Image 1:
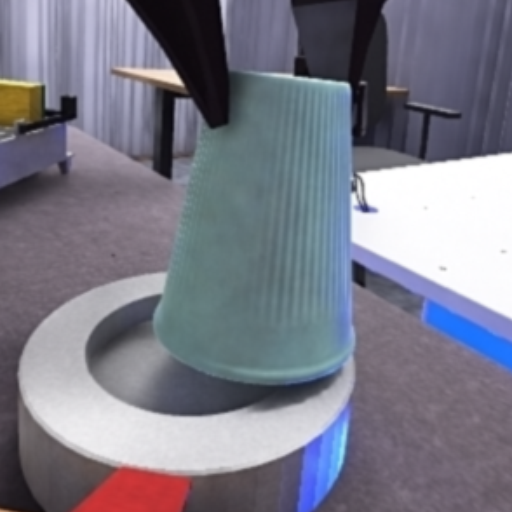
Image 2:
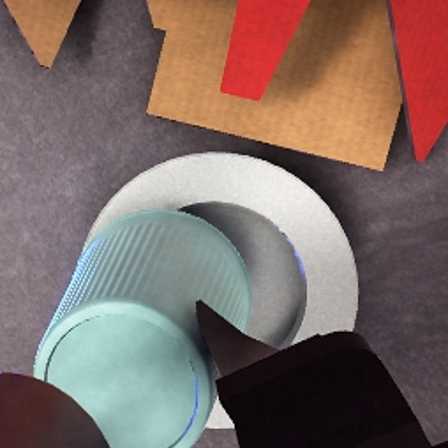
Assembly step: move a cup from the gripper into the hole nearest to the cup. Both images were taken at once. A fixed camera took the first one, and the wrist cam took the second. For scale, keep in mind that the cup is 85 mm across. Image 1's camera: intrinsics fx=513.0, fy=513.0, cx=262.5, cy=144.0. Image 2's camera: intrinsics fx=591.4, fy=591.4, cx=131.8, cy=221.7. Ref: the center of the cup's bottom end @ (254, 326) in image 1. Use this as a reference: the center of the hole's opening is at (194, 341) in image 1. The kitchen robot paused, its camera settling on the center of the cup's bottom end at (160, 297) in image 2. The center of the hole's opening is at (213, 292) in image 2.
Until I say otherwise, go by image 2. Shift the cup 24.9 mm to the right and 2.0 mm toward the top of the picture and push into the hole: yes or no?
No. Swing the cup's tail end 2° to the right and 4° toward the top of the picture, pivoting on its leading end. Then make that move, and slide it straight in.
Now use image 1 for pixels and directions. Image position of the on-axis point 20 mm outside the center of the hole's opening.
(197, 297)
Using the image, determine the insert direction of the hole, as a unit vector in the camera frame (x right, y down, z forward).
[-0.08, 0.98, 0.20]
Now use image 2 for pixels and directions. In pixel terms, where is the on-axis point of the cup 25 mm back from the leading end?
(153, 312)
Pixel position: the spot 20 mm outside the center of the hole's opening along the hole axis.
(214, 300)
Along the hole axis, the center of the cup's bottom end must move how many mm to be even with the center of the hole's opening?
6.0 mm
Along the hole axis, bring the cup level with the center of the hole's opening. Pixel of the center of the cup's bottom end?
(161, 295)
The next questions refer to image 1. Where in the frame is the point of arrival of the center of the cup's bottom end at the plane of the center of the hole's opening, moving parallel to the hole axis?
(253, 338)
